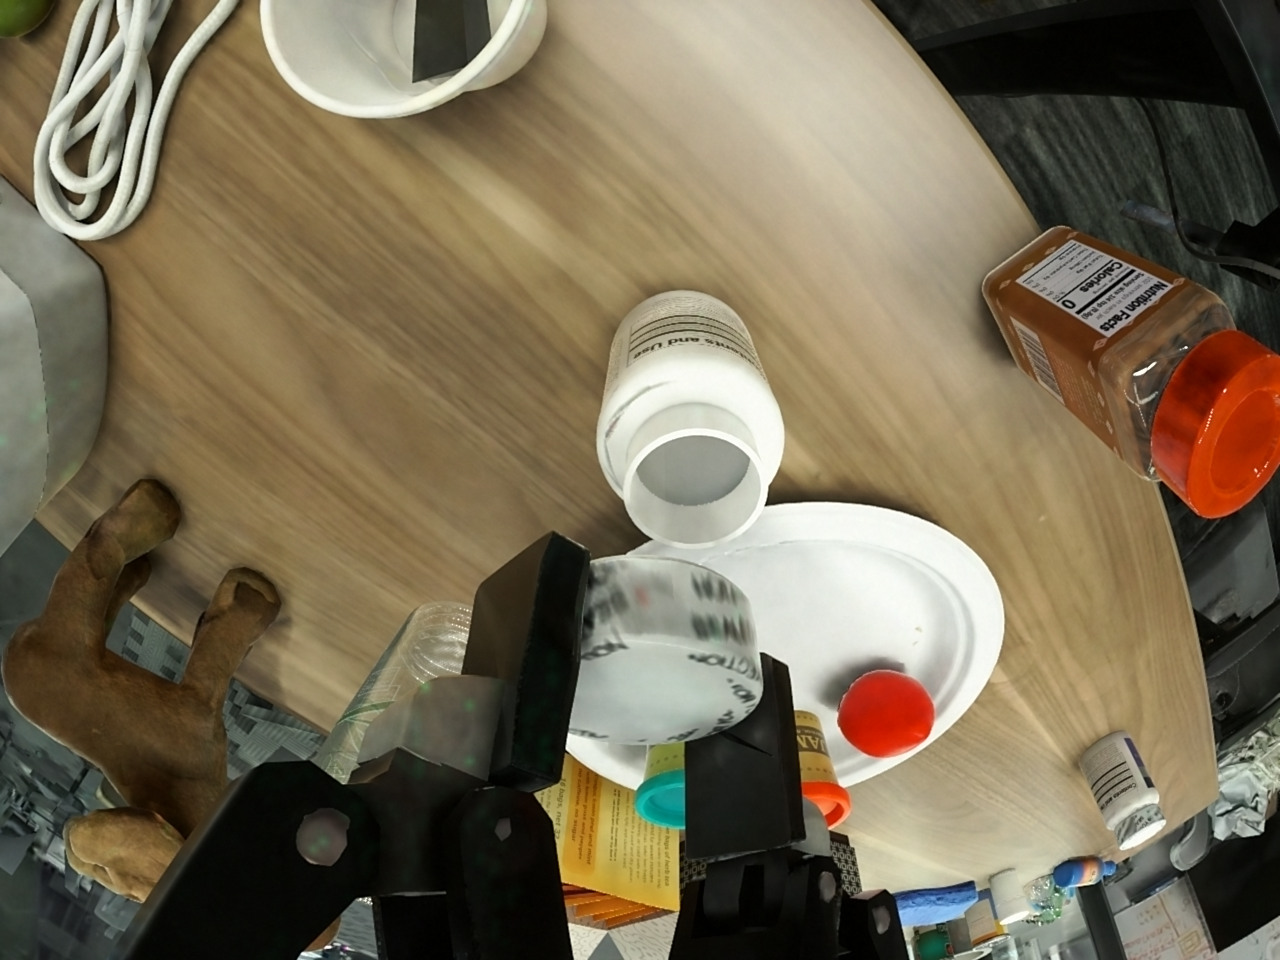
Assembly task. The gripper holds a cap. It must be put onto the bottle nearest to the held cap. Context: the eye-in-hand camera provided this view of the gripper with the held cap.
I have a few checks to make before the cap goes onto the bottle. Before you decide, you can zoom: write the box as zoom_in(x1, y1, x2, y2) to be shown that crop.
zoom_in(410, 380, 820, 790)
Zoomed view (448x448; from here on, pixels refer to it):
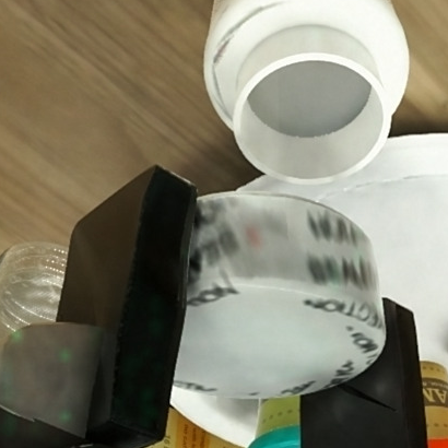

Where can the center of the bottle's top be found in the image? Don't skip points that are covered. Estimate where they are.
(312, 123)

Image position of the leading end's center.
(252, 261)

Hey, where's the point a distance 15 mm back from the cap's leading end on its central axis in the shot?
(251, 346)

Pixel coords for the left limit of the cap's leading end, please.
(133, 262)

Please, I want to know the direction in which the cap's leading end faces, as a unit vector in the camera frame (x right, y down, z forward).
[0.01, -0.70, 0.72]

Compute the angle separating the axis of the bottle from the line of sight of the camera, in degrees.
34°

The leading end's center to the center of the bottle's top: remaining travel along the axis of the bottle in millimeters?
34 mm

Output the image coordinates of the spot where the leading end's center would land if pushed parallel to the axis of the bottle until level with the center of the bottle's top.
(256, 138)

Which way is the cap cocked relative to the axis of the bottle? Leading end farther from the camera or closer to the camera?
closer

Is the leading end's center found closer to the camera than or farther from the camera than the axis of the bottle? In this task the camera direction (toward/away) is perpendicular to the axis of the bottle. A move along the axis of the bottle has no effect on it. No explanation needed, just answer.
farther

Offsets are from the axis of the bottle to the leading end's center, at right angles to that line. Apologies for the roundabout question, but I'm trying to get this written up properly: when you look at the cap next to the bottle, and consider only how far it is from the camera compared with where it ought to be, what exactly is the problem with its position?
It's too far from the camera
